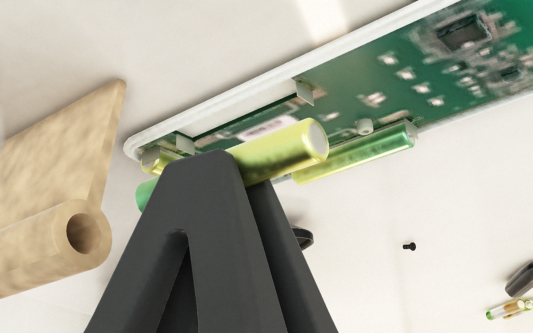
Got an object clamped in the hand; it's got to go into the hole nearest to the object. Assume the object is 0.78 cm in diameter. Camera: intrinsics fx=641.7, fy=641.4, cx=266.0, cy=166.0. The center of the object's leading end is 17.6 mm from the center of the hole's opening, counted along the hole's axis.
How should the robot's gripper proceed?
Shift the object 1.7 mm toward the bottom of the picture and 2.3 mm to the near side. Then guide it straight in.
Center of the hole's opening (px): [84, 233]
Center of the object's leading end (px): [145, 201]
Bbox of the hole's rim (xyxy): [66, 213, 100, 254]
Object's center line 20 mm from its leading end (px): [220, 174]
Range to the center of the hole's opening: 14.3 cm
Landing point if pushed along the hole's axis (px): [88, 223]
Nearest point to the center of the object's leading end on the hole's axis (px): [140, 212]
